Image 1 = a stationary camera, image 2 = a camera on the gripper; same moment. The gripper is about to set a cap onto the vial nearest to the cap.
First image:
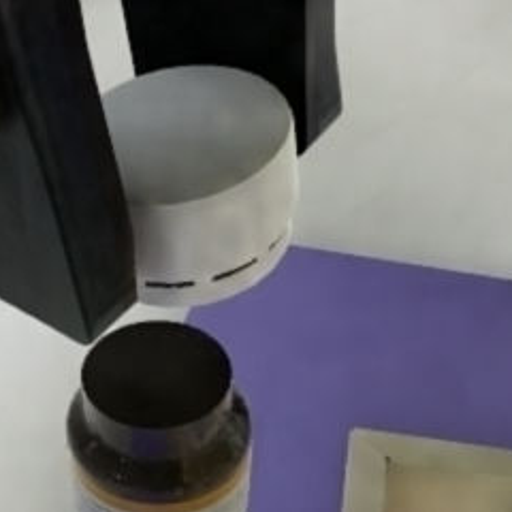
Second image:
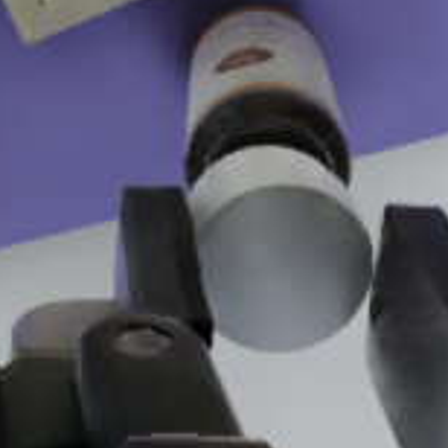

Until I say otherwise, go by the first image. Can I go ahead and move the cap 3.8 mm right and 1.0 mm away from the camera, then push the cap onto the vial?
No. That move goes the wrong way. Tilt the cap's rear end 5 degrees right and 4 degrees away from the camera, pivoting on its leading end. Shift the cap 3.8 mm left and 1.0 mm away from the camera. Then slide it straight on.
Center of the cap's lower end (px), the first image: [185, 235]
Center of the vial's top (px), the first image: [155, 371]
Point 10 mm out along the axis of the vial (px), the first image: [152, 312]
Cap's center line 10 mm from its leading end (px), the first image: [176, 159]
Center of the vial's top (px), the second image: [269, 192]
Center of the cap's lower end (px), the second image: [265, 224]
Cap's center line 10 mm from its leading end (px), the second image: [276, 258]
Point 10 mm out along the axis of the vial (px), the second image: [272, 218]
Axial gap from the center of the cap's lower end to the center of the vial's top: 21.8 mm
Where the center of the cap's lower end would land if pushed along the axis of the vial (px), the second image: [259, 167]
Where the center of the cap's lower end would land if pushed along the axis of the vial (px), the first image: [187, 376]
